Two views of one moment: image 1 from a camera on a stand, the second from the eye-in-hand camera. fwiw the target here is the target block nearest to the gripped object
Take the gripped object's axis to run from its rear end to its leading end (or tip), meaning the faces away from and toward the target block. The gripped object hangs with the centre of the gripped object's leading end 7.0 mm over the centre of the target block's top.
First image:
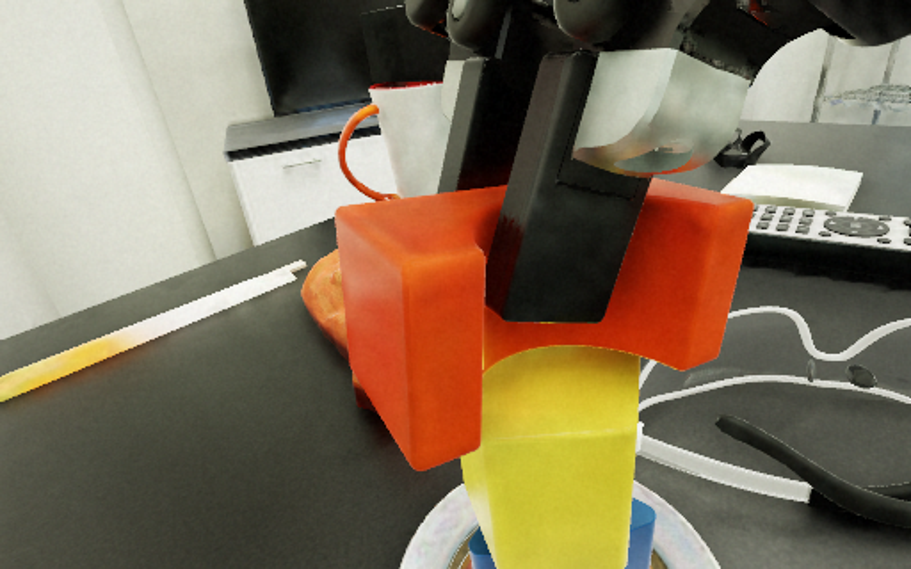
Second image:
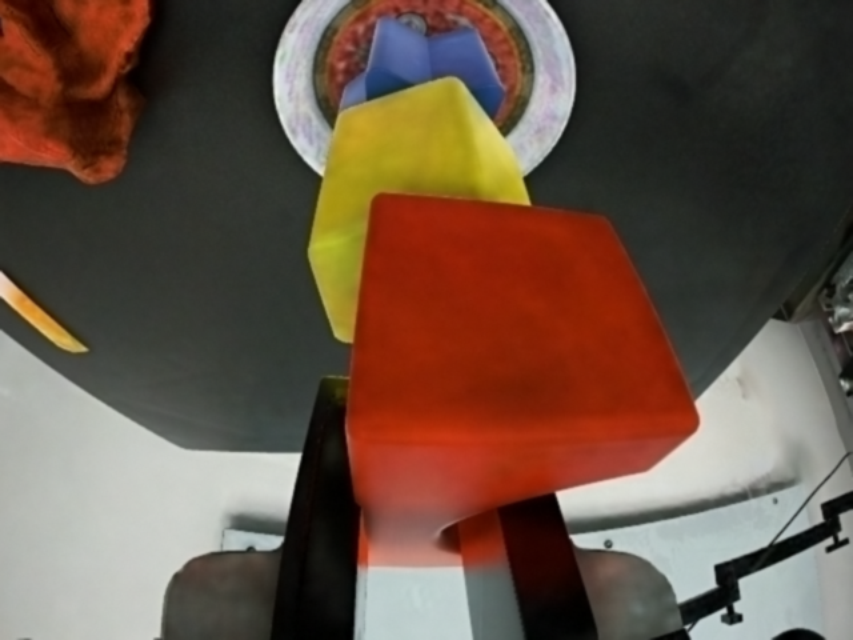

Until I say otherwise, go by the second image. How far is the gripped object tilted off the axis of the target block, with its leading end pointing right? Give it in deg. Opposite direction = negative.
-1

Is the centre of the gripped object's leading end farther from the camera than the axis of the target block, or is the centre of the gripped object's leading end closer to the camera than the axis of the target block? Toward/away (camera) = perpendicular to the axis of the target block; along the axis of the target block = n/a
farther

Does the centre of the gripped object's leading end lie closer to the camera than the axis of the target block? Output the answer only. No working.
no

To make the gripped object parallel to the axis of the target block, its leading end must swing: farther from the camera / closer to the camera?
closer

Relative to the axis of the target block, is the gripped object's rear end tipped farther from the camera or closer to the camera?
closer
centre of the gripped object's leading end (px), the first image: (537, 364)
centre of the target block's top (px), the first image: (545, 370)
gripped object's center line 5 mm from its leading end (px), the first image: (538, 340)
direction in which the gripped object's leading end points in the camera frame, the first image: [0.00, 0.92, 0.40]
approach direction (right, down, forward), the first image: [0.12, 0.88, 0.46]
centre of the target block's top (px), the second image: (430, 300)
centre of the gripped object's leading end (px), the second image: (457, 355)
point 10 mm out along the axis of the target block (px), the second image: (432, 354)
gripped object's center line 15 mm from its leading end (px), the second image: (464, 437)
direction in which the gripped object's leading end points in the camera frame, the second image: [-0.02, -0.75, 0.66]
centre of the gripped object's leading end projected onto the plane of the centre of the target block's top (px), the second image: (455, 319)
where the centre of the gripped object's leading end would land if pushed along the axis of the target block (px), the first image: (538, 394)

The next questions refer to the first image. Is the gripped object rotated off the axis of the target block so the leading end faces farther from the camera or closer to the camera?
closer

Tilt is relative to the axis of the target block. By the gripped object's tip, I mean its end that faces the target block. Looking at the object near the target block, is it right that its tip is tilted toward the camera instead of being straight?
Yes
